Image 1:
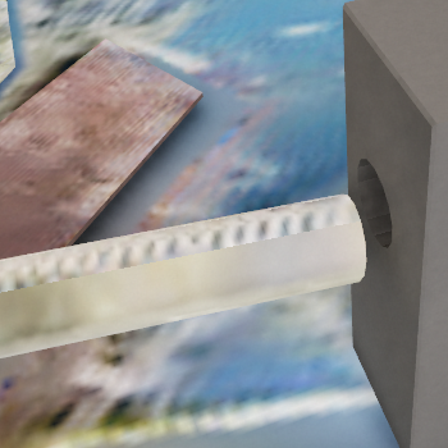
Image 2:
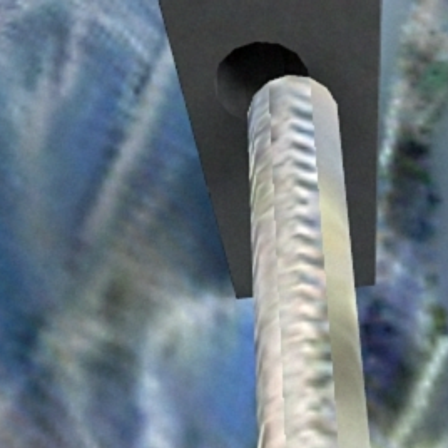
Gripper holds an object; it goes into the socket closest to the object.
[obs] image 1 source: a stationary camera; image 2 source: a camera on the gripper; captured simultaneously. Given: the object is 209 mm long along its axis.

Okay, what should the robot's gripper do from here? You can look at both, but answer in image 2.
Tilt the object's rear end 6 deg further from the camera, pivoting on its leading end. Move the object 5.8 mm to the left and 1.6 mm nearer to the camera. Then slide it straight in.
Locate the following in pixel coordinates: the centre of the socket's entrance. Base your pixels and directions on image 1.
(374, 203)
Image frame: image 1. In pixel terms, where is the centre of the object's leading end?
(351, 237)
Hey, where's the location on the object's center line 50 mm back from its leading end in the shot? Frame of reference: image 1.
(106, 286)
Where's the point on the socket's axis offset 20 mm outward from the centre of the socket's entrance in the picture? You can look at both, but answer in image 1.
(282, 228)
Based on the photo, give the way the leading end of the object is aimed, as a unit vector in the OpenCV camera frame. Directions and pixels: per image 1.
[0.97, -0.19, 0.18]
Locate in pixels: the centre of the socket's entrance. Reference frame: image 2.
(261, 84)
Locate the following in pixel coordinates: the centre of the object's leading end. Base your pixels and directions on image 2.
(292, 117)
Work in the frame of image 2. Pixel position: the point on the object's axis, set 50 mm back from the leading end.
(305, 317)
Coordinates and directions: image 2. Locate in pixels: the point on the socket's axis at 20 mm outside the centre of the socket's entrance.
(265, 165)
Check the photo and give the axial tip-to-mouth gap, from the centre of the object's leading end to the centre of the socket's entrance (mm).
7.2 mm
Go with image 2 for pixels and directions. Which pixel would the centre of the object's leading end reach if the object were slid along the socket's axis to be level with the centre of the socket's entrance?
(291, 89)
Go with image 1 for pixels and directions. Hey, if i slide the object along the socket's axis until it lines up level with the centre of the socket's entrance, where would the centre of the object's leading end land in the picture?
(384, 228)
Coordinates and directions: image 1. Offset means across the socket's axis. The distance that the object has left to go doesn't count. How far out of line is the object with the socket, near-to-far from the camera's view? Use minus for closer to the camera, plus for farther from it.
-2.5 mm
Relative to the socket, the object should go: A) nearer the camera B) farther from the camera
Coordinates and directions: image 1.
B
